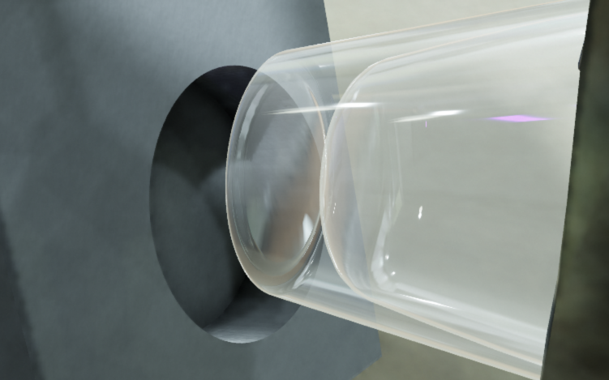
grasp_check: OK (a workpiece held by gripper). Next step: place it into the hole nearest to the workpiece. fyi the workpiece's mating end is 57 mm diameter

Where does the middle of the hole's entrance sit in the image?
[247, 204]
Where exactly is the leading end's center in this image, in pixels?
[283, 174]
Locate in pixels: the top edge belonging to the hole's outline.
[240, 65]
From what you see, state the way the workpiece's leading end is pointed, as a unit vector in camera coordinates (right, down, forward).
[-0.90, -0.10, 0.43]
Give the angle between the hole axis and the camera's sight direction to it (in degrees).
51°
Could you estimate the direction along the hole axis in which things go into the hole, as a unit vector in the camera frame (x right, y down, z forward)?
[-0.81, -0.01, 0.59]
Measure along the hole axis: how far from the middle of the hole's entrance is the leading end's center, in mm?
9 mm
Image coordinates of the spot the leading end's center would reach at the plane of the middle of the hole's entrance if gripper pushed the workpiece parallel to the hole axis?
[250, 176]
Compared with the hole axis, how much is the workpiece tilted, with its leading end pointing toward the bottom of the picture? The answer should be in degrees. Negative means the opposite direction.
-6
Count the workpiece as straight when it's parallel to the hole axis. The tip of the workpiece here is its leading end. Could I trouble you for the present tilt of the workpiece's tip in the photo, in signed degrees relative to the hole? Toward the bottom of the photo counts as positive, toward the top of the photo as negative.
-6°
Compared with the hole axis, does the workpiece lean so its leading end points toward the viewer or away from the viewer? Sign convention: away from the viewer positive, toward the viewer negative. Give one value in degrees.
-10
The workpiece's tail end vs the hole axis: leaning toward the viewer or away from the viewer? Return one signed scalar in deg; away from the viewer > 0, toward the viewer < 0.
10
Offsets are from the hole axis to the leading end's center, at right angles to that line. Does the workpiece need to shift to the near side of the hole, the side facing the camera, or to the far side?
near
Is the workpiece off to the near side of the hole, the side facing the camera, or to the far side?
far
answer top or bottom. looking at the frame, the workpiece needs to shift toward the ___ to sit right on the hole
bottom
